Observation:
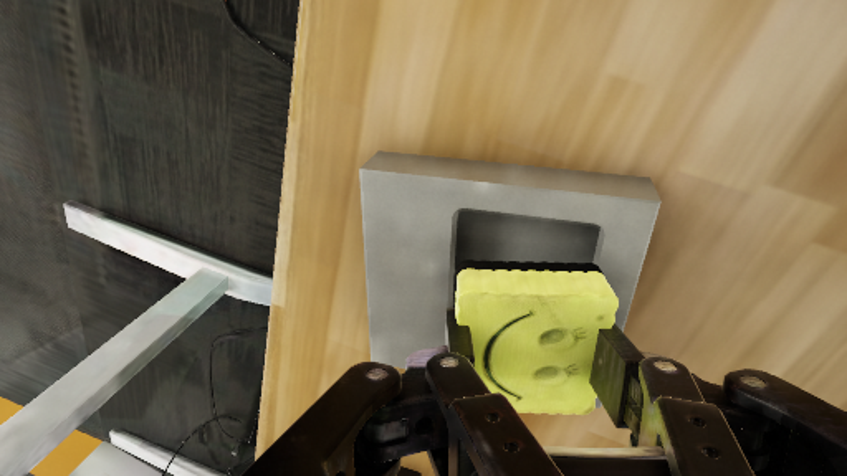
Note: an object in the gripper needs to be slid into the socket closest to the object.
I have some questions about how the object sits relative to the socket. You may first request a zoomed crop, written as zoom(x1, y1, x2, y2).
zoom(380, 166, 690, 476)
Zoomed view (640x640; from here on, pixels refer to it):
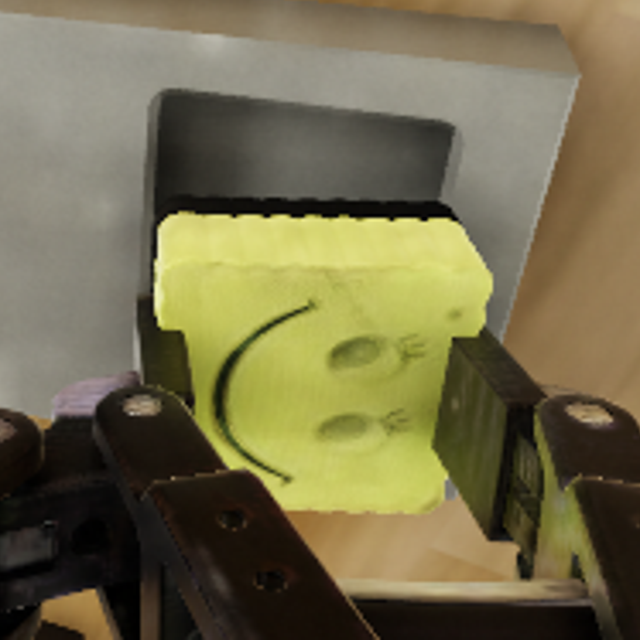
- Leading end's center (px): x=290, y=321
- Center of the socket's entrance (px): x=285, y=234
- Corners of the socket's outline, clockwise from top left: x=148, y=84, x=469, y=123, x=410, y=372, x=136, y=324
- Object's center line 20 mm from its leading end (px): x=310, y=395
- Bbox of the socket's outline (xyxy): [136, 84, 469, 372]
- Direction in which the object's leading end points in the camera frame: [0.03, -0.43, 0.90]
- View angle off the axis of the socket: 34°
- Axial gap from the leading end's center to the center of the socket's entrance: 13.1 mm
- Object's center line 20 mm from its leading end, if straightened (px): x=280, y=398
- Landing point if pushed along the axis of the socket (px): x=295, y=278

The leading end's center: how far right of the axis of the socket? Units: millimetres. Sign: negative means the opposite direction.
2.9

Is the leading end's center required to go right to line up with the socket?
No

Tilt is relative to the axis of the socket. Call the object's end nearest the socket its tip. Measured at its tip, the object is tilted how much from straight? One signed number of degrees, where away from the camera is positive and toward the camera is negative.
+4°

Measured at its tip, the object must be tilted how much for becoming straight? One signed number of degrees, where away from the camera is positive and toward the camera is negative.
-4°

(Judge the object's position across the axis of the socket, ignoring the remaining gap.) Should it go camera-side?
Yes.

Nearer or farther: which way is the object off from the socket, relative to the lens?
Farther

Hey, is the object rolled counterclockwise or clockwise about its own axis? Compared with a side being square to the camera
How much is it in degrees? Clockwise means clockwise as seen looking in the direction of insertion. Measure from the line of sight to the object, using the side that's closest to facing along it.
Clockwise, 18°

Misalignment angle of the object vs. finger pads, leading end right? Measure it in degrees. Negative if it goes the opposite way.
0

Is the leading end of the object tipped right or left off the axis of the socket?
Left

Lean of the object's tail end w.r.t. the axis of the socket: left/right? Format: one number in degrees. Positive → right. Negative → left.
13
